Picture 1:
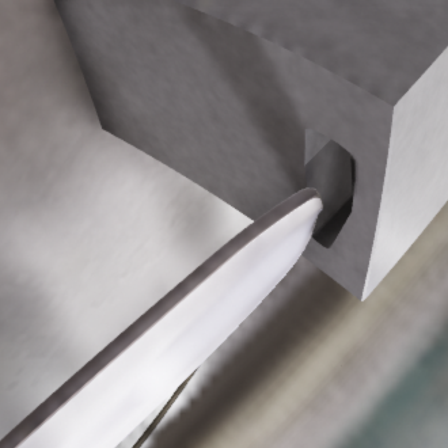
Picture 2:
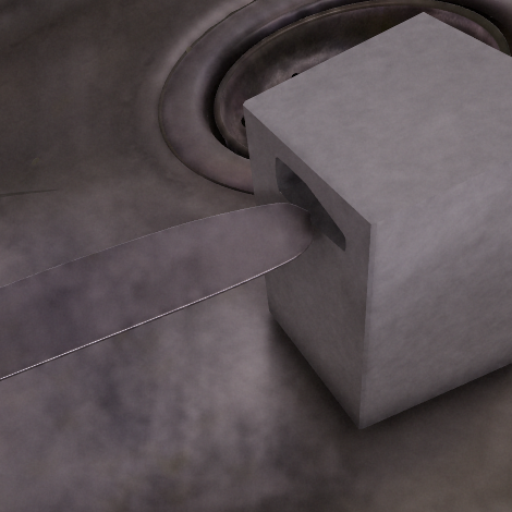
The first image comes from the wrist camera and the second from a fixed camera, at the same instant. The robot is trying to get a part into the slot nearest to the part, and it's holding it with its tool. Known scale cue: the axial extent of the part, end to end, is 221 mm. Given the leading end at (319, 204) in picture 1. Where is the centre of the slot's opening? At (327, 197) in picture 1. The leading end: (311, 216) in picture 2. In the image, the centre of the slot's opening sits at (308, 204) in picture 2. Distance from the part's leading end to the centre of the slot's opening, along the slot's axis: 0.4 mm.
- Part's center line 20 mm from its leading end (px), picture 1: (224, 304)
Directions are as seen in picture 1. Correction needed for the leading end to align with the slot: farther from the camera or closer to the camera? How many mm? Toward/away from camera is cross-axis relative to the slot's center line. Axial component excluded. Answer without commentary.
1.9 mm closer
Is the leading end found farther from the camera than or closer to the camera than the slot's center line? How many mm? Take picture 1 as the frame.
1.9 mm farther
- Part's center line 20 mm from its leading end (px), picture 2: (182, 267)
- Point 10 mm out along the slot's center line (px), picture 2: (245, 234)
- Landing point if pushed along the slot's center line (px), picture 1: (321, 202)
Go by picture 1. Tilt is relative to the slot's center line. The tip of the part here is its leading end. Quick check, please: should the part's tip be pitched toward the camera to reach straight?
Yes
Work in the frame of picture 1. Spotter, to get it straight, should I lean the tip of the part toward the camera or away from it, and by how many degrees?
Toward the camera, 5°
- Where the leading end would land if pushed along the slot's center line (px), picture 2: (314, 215)
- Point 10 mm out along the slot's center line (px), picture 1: (280, 246)
